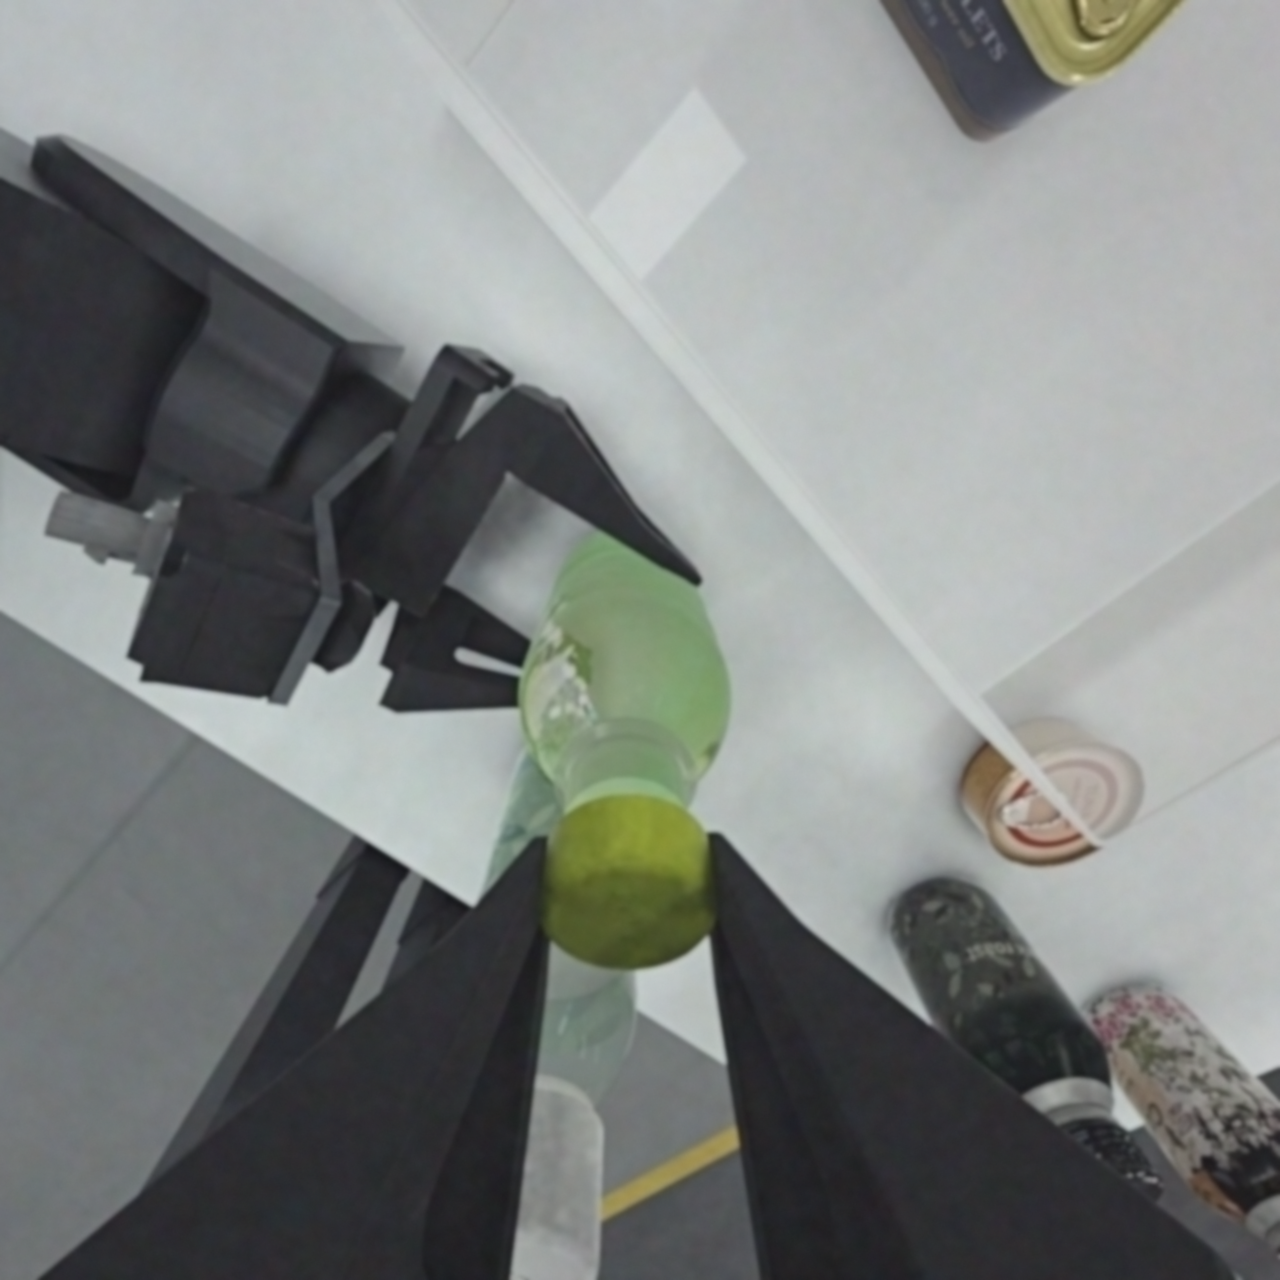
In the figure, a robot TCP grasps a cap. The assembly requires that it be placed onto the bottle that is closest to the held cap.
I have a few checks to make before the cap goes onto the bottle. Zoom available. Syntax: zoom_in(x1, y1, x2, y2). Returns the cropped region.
zoom_in(530, 700, 790, 960)
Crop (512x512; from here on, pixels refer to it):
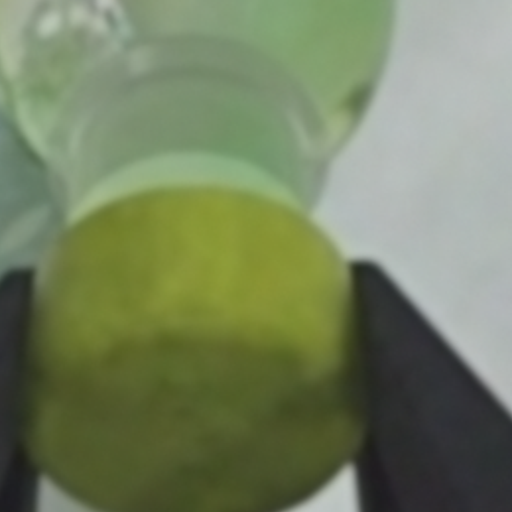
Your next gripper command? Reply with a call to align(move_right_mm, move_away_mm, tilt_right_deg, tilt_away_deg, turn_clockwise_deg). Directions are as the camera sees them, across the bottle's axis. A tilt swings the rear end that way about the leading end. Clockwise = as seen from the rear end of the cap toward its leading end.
align(-0.3, 1.7, 1, -6, 0)
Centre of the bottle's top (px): (189, 256)
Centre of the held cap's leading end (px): (193, 303)
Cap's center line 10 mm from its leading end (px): (193, 397)
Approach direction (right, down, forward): [-0.03, -0.39, 0.92]
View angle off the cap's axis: 50 degrees
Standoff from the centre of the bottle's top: 8.2 mm
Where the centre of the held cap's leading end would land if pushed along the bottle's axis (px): (192, 243)
